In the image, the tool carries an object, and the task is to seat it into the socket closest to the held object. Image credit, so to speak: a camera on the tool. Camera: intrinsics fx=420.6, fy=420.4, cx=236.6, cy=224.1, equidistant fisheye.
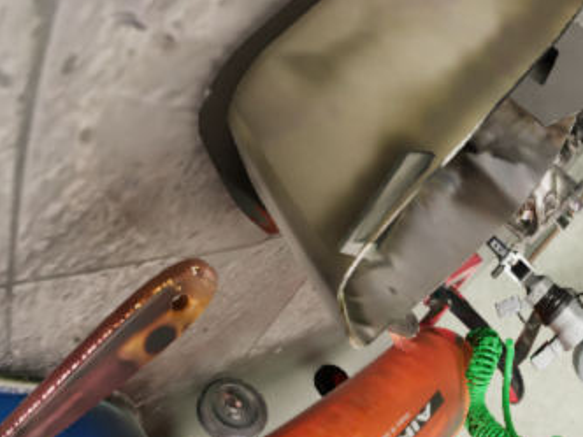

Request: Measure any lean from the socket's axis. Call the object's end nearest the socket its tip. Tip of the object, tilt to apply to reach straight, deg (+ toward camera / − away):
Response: -4°
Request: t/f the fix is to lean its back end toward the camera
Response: true
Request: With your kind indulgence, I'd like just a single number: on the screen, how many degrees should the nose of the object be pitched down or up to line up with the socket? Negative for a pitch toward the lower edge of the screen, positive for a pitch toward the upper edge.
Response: -11°
